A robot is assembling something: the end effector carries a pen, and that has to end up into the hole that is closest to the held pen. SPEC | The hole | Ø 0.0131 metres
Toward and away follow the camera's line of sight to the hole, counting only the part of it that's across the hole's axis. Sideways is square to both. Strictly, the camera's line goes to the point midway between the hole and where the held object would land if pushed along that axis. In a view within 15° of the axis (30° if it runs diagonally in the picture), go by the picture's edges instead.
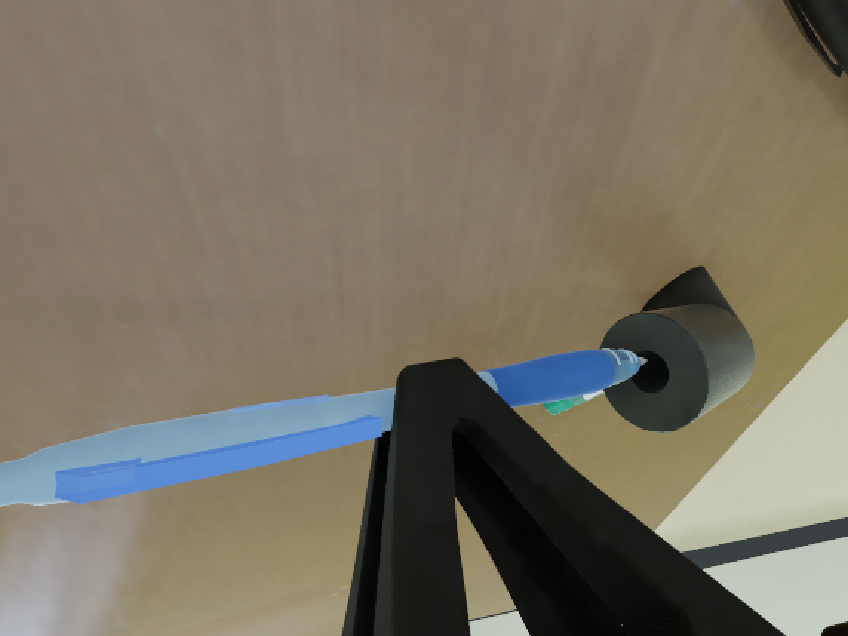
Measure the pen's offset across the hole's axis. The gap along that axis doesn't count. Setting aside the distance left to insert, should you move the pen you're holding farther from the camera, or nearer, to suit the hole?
Farther
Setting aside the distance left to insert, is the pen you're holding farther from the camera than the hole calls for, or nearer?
Nearer
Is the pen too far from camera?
No
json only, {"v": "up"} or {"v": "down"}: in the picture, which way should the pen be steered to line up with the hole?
{"v": "down"}
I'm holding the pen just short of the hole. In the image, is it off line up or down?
up
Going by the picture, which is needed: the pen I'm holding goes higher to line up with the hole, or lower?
lower
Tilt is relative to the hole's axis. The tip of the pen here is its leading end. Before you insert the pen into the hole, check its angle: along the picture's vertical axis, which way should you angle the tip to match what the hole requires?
Up
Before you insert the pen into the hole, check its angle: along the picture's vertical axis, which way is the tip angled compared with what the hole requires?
Down
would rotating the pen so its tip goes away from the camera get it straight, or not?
yes
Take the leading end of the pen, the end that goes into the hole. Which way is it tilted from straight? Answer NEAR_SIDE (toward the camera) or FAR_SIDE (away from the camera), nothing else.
NEAR_SIDE
